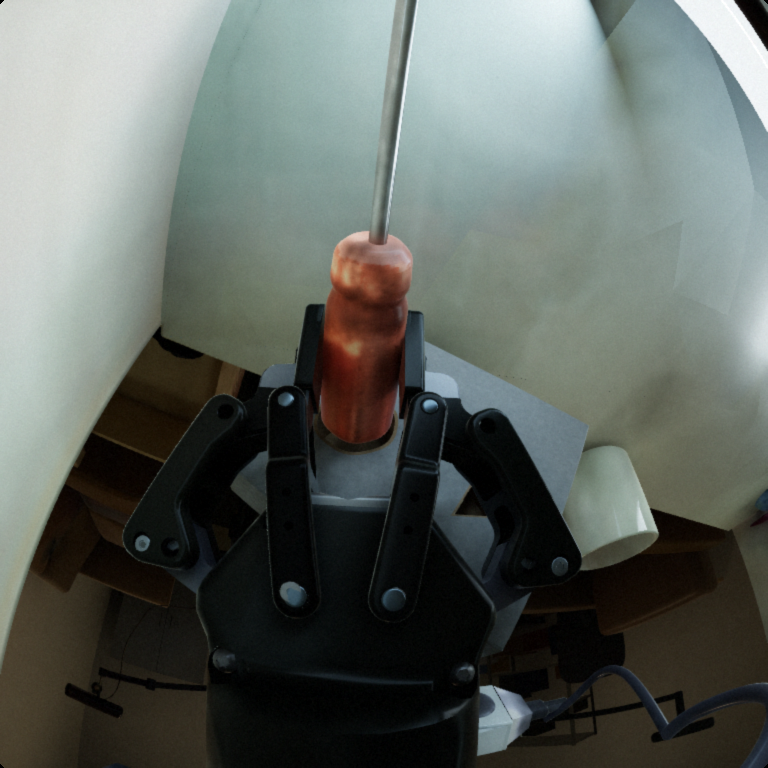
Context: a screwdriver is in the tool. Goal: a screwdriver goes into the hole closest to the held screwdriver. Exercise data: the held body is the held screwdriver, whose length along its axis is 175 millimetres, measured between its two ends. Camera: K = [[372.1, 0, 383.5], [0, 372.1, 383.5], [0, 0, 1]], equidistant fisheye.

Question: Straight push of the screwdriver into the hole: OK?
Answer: Yes. It's lined up and straight, so push it straight in.
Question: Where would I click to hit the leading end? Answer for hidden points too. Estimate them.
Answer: [356, 419]
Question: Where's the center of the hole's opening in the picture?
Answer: [356, 420]
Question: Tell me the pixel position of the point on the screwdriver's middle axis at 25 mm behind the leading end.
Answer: [360, 381]
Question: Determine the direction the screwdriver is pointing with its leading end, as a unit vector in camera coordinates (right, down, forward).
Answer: [-0.11, 0.70, 0.70]
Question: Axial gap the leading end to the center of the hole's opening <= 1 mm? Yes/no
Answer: yes
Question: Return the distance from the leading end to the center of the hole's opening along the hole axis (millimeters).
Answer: 0.6
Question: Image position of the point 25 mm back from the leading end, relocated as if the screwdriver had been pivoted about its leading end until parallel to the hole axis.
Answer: [359, 380]
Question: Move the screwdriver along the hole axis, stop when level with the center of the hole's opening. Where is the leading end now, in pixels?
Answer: [356, 419]
